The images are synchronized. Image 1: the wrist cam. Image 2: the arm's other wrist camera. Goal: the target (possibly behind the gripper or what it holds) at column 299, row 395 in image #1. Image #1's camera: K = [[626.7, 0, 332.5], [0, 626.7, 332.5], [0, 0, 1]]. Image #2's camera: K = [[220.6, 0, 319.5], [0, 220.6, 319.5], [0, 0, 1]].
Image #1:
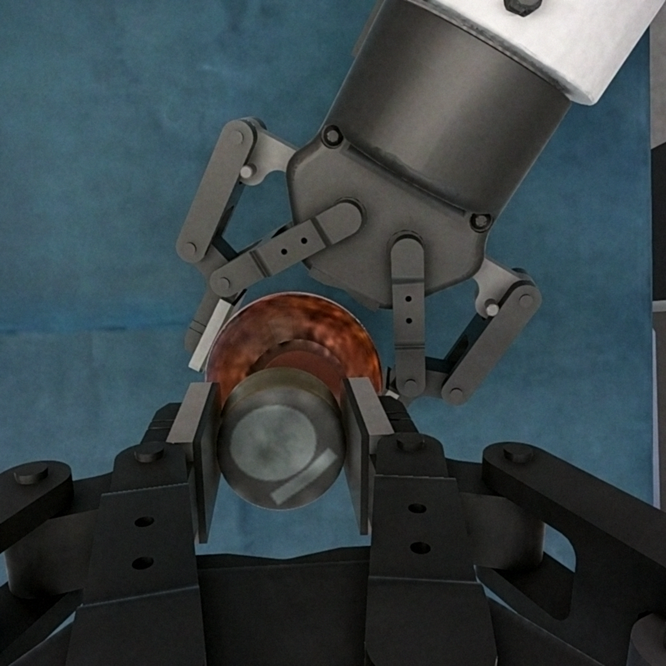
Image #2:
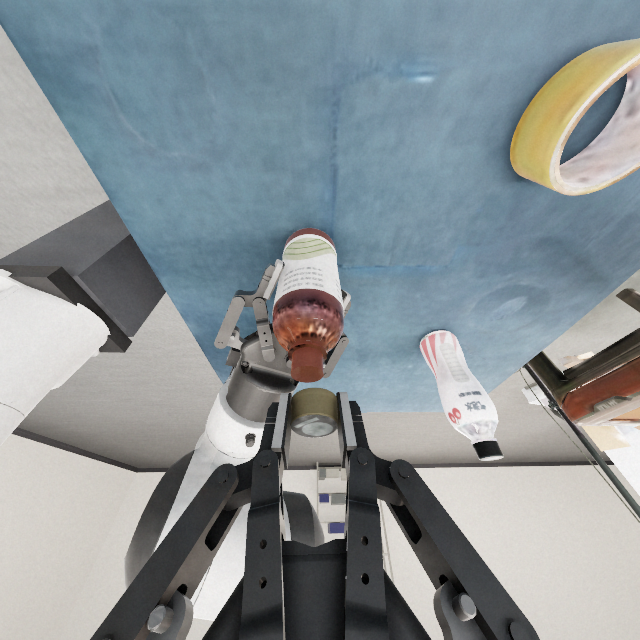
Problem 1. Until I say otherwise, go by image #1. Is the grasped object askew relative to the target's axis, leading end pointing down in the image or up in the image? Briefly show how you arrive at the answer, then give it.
Leading end at (281, 426)
10 mm back along its center line: (281, 439)
If it were straight, that would be at (281, 433)
The difference has a component of 6.0 px down in the image
At about 4.25 px/mm, that's 6.0 / 4.25 = 1.4 mm
Its tail end leans asin(1.4 / 10) = 8° that way, so its leading end points up in the image
Answer: Up
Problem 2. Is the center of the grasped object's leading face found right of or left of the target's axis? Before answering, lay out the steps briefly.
Leading end at (281, 426), target at (299, 395)
Gap along the axis ≈ 22.7 mm
Pushed straight on, it lands at (280, 415)
Its miss has a component of 18.8 px left
Scale that way ≈ 3.49 px/mm
Offset = 18.8 / 3.49 = 5.4 mm
Answer: Left
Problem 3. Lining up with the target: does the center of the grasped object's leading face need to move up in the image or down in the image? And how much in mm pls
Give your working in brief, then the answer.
Leading end at (281, 426), target at (299, 395)
Gap along the axis ≈ 22.7 mm
Pushed straight on, it lands at (280, 415)
Its miss has a component of 19.6 px down in the image
Scale that way ≈ 3.48 px/mm
Offset = 19.6 / 3.48 = 5.6 mm
Answer: Up, 5.6 mm
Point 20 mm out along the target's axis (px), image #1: (302, 403)
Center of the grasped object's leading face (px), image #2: (314, 400)
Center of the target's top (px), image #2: (307, 374)
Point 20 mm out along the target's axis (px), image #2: (306, 400)
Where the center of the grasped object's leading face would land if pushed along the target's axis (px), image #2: (314, 370)
